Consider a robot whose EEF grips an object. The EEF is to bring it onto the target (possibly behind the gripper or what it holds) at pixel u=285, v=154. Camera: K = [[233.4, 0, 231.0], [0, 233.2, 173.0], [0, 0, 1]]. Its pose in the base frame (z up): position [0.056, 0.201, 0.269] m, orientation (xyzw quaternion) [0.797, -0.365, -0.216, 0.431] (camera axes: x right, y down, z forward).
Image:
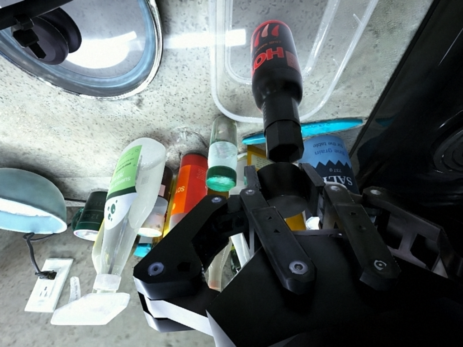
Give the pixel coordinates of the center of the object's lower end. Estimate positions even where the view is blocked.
[276, 177]
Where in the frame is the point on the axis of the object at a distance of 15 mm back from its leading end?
[280, 194]
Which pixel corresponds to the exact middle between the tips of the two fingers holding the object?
[275, 176]
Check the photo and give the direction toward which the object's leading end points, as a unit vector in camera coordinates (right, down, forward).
[-0.04, -0.79, 0.61]
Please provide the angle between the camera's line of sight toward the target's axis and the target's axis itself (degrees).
54
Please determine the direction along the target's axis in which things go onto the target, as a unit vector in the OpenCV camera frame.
[0.03, -0.84, 0.54]
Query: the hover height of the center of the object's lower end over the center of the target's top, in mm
20.9
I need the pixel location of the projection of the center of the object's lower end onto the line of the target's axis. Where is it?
[287, 177]
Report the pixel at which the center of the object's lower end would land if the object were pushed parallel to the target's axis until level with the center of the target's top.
[274, 153]
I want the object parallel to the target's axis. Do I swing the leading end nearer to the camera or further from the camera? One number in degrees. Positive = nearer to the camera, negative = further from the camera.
4
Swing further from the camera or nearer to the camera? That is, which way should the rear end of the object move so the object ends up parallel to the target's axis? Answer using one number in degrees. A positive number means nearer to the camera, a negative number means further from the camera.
-4
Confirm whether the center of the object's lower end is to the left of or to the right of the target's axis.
Left
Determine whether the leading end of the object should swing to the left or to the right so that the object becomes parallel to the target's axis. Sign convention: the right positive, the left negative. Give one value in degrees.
5
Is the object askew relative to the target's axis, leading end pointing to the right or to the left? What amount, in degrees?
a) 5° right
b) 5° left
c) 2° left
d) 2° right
b
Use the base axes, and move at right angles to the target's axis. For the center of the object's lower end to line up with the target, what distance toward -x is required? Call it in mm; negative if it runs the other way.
-5.0
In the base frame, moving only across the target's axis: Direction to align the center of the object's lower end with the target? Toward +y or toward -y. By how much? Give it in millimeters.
6.4 mm -y
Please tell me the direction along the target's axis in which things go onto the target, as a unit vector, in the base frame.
[0.00, 0.00, -1.00]
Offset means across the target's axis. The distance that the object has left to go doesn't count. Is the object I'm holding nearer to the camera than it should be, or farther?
It's nearer than it should be.
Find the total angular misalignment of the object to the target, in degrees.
7
